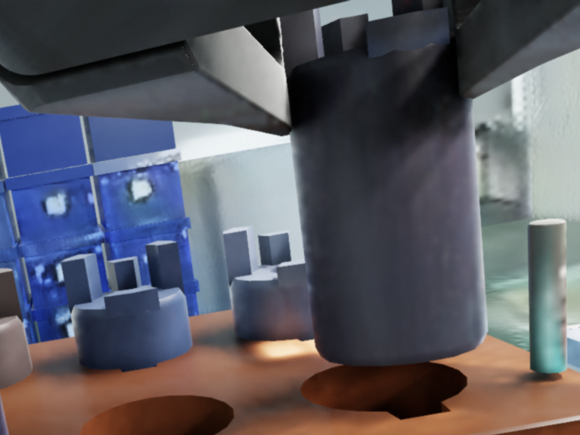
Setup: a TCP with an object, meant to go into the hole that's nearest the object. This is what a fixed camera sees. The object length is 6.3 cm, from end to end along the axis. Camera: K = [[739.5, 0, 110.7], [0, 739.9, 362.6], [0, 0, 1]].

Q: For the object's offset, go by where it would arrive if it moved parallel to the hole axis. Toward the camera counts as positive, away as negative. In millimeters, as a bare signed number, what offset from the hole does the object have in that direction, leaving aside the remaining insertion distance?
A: -3.3
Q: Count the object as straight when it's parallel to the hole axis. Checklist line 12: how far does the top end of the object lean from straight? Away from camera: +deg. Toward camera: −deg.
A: 2°
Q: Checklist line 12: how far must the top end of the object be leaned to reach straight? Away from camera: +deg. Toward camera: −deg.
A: -2°
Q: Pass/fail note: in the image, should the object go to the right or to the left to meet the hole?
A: To the left
